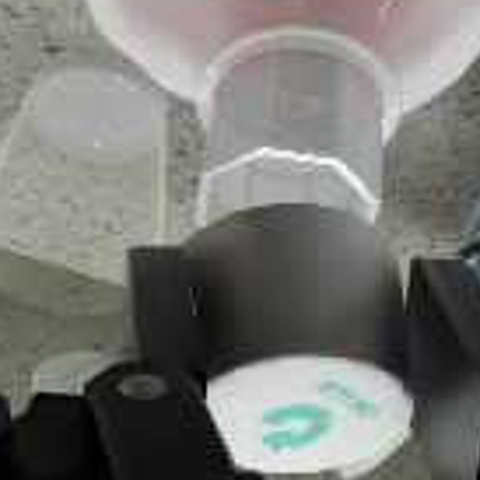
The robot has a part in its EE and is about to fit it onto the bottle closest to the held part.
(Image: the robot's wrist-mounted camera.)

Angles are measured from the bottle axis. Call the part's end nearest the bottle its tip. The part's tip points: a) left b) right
a

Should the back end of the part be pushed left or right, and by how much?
Left, 9°
